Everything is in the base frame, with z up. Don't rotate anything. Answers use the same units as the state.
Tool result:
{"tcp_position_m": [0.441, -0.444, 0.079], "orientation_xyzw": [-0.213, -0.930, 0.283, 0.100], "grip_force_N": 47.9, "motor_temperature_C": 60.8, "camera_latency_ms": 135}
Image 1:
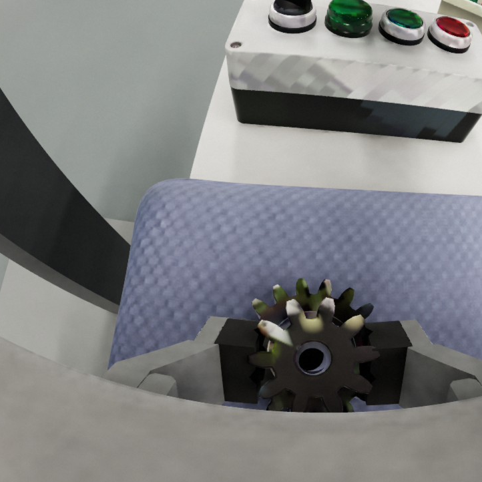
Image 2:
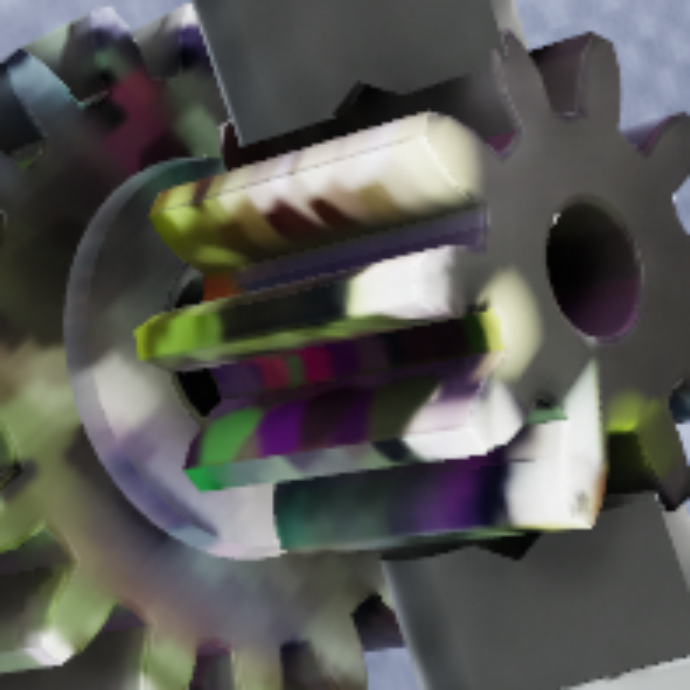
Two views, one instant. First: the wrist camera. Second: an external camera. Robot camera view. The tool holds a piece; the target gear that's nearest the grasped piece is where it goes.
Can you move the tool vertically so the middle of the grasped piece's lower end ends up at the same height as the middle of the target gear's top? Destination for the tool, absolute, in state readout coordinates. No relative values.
[0.441, -0.444, 0.076]
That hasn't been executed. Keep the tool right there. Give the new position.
[0.441, -0.444, 0.079]
